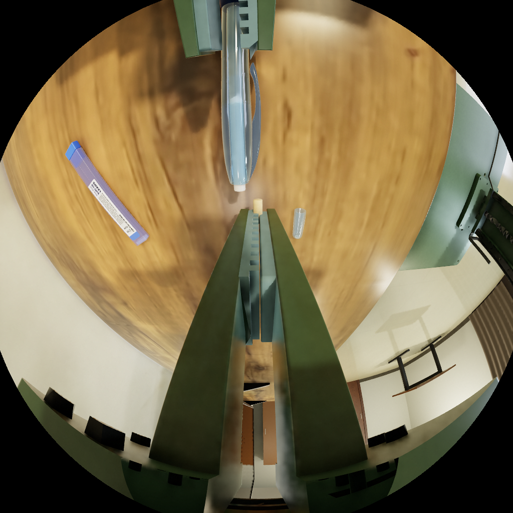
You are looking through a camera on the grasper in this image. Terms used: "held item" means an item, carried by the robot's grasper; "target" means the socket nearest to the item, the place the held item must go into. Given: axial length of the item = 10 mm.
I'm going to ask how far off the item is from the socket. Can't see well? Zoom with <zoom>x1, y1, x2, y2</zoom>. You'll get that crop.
<zoom>210, 140, 310, 240</zoom>
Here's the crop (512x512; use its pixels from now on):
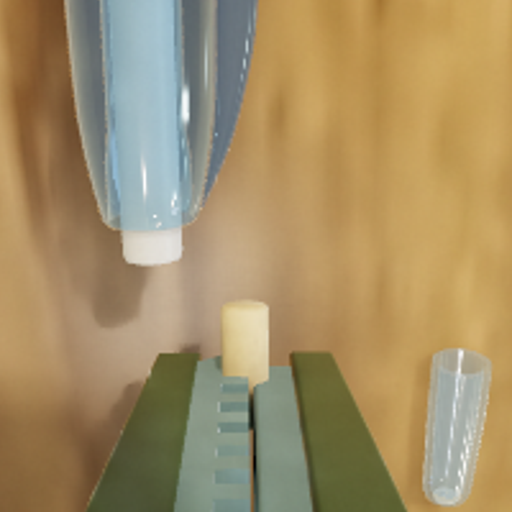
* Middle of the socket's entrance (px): x=153, y=256
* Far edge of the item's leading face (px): x=243, y=299
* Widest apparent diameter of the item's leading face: 48 px
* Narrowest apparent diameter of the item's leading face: 9 px
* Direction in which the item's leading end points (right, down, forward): [-0.02, -0.87, -0.48]
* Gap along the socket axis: 4.1 mm
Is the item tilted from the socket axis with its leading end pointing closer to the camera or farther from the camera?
Farther
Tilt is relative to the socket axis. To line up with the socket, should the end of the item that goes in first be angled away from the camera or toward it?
toward
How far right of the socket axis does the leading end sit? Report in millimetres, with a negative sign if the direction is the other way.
+6.6
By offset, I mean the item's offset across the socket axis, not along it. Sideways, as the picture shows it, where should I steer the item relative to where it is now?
Further left
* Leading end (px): x=244, y=304
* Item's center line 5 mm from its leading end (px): x=245, y=368
